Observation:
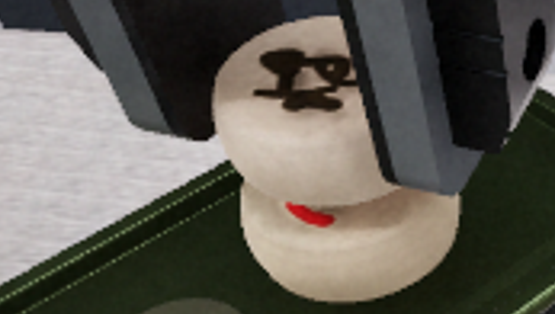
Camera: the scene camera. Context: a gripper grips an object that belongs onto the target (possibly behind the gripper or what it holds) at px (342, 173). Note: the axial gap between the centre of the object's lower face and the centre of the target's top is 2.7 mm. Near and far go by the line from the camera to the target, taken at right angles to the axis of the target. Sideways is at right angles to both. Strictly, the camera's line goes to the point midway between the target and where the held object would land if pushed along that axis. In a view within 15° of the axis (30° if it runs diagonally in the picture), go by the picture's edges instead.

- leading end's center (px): [342, 143]
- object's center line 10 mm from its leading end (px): [323, 71]
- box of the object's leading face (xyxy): [235, 82, 446, 212]
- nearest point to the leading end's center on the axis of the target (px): [337, 155]
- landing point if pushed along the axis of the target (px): [347, 161]

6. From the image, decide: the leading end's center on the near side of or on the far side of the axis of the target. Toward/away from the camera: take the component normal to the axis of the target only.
far side

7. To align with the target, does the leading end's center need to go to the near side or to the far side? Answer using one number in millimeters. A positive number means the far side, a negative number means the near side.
-2.0

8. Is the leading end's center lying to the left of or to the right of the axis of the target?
right
